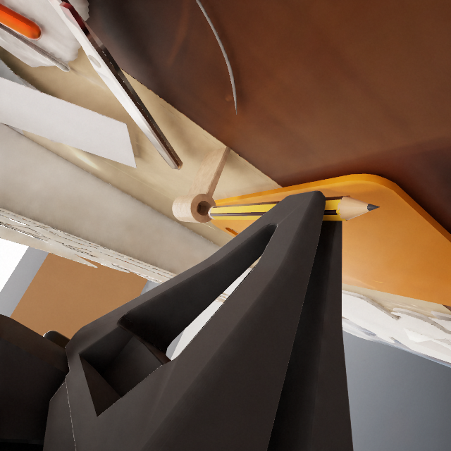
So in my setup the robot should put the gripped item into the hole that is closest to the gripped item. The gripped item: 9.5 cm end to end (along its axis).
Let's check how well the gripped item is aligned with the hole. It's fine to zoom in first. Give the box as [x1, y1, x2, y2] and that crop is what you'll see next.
[170, 150, 270, 250]
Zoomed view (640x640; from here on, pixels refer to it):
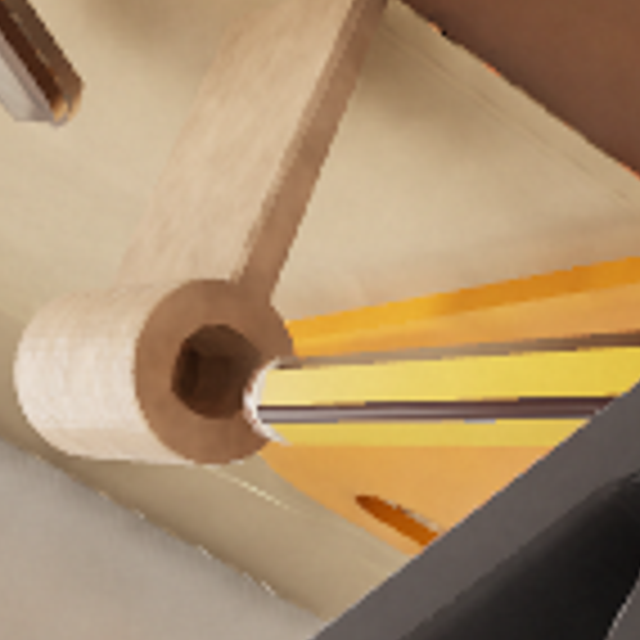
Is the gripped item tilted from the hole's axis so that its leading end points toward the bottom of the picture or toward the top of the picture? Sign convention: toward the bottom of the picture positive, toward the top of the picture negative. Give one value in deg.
1
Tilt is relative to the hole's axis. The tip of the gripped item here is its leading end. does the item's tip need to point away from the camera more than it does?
no
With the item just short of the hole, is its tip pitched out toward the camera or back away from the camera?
Back away from the camera
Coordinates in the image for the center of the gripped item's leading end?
(275, 400)
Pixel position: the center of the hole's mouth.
(216, 372)
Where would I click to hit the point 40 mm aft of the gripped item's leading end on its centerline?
(550, 391)
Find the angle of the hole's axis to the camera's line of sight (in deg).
28 degrees
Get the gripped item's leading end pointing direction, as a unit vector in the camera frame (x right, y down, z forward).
[-0.46, -0.02, 0.89]
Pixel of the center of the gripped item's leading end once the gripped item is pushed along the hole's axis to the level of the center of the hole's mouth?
(224, 399)
